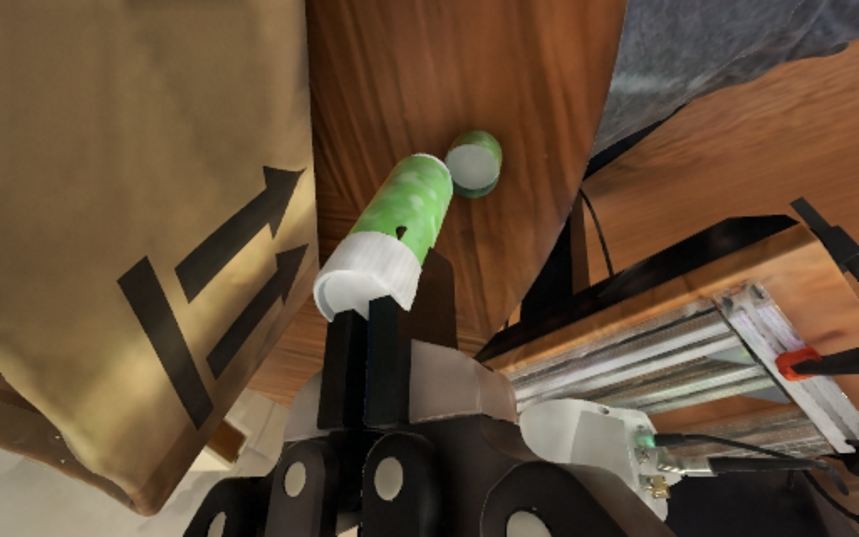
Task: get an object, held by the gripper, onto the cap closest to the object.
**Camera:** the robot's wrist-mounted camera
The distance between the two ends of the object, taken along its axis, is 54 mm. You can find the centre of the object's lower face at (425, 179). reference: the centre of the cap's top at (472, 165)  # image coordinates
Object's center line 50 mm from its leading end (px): (367, 293)
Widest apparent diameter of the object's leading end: 56 px
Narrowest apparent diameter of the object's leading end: 49 px
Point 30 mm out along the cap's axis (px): (455, 212)
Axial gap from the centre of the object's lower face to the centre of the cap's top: 18.3 mm
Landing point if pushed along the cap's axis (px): (438, 154)
